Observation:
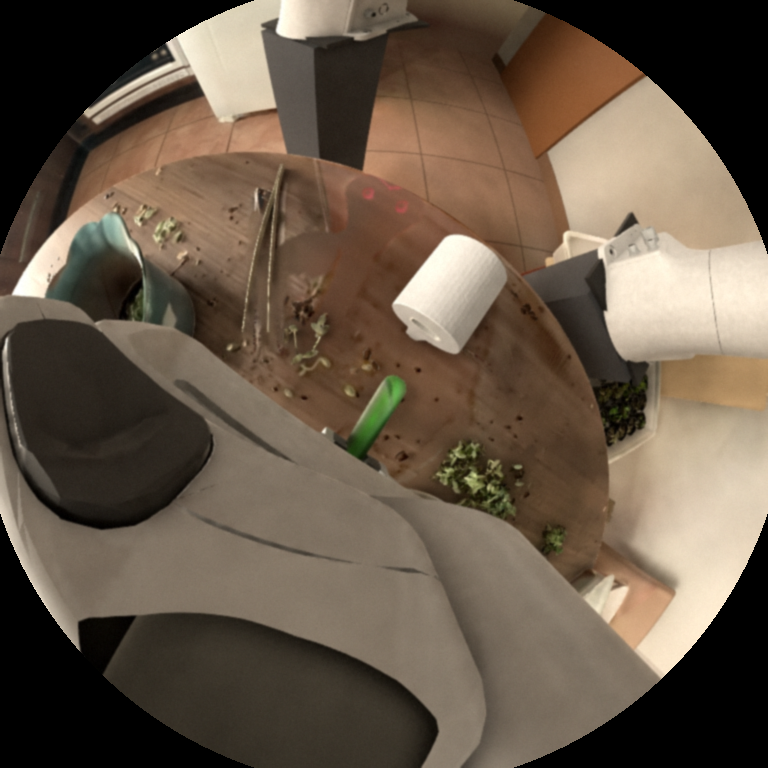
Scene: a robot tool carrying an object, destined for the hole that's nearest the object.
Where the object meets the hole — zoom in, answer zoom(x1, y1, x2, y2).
zoom(310, 270, 500, 460)
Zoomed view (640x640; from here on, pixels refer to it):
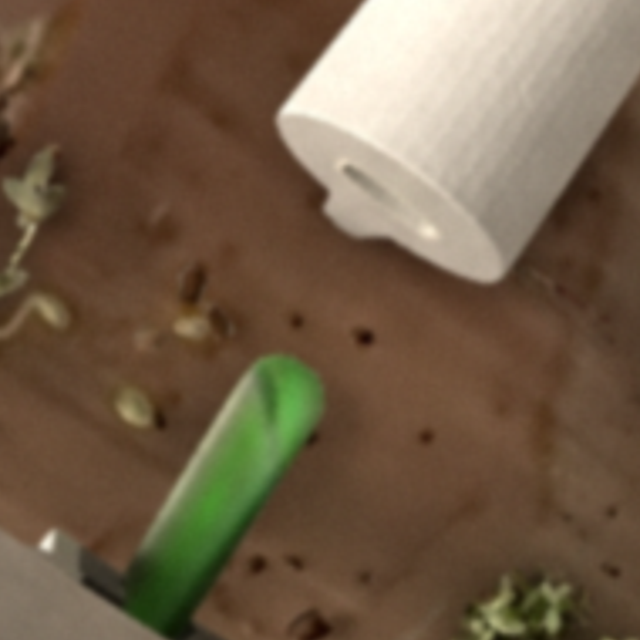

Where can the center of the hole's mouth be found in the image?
[387, 200]

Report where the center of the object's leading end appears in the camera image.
[302, 365]

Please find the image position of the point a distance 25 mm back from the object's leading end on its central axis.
[225, 483]

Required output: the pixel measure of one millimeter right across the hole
5.5

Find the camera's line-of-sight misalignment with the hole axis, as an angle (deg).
75.9

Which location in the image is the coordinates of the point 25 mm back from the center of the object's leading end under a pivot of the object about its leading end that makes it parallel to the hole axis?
[219, 479]

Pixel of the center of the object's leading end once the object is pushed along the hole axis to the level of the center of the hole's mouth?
[411, 214]

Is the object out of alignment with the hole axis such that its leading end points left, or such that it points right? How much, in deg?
3.0 deg left

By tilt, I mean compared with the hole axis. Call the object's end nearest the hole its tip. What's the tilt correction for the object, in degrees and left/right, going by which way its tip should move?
3.0° right

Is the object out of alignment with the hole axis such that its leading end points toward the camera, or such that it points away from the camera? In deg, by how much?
8.6 deg away

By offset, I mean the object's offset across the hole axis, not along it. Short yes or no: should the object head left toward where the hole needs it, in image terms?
Yes

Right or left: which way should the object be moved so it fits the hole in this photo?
left

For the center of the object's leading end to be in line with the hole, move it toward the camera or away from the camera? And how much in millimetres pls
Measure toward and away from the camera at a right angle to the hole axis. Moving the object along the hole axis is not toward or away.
Hard to tell from this view: somewhere between 2.0 mm toward and 10.0 mm away. I'd look again from closer, or from another side.

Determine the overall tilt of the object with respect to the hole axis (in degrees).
9.1
